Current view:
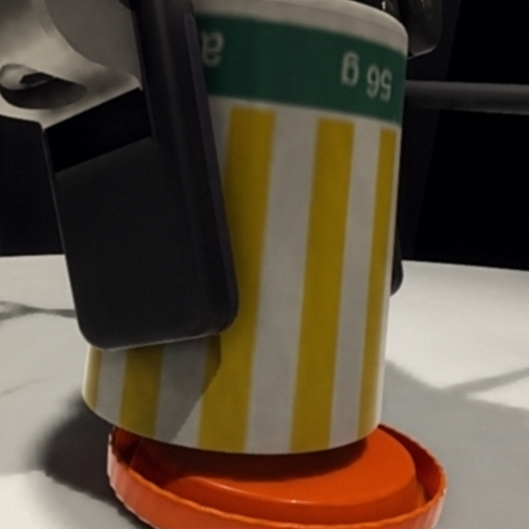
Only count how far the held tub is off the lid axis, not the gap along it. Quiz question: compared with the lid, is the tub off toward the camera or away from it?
Away from it

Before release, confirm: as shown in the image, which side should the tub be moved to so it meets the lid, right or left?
Right
